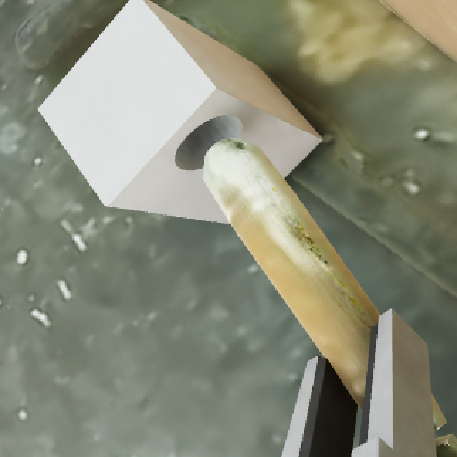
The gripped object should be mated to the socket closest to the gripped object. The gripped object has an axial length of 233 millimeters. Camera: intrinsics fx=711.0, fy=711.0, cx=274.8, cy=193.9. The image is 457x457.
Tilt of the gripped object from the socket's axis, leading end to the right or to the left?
right
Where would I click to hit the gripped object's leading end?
[222, 149]
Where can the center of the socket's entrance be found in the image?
[209, 143]
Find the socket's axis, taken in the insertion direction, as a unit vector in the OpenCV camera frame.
[-0.59, -0.72, 0.37]
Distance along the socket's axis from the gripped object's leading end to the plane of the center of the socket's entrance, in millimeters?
5 mm
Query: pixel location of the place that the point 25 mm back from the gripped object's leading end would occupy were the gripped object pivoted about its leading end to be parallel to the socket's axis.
[273, 212]
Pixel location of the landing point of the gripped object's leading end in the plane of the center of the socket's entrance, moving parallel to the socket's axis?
[212, 137]
